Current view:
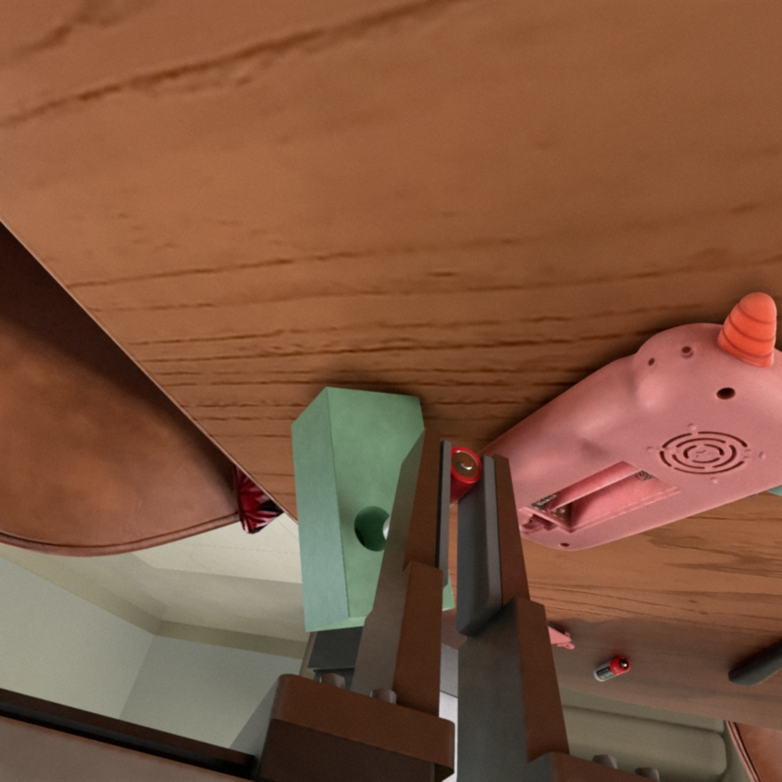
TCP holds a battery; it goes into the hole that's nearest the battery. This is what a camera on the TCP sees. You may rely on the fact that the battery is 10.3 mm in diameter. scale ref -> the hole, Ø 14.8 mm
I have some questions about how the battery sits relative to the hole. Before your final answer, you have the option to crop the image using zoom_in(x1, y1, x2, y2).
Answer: zoom_in(310, 480, 430, 600)
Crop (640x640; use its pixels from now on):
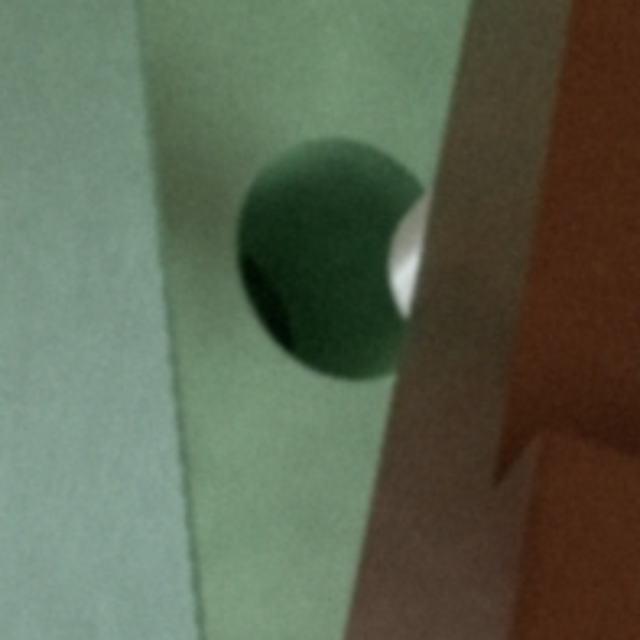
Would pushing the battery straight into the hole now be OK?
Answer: Not yet. Tilt the battery's rear end 10° down in the image, pivoting on its leading end. Move the battery 4.5 mm up in the image and 2.2 mm farther from the camera. Then guide it straight in.
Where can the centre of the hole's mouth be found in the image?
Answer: (346, 257)
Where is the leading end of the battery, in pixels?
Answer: (470, 281)
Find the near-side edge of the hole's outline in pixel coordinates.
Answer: (250, 307)
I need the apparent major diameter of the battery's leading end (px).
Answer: 185 px
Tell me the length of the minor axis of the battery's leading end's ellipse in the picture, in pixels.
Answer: 154 px
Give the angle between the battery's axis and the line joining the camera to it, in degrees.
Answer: 33°
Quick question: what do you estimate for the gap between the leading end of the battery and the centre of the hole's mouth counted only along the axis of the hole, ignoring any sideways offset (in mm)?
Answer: 14.5 mm
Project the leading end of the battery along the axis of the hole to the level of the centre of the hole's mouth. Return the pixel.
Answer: (353, 341)
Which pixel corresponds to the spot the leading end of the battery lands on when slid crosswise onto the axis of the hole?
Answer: (461, 193)
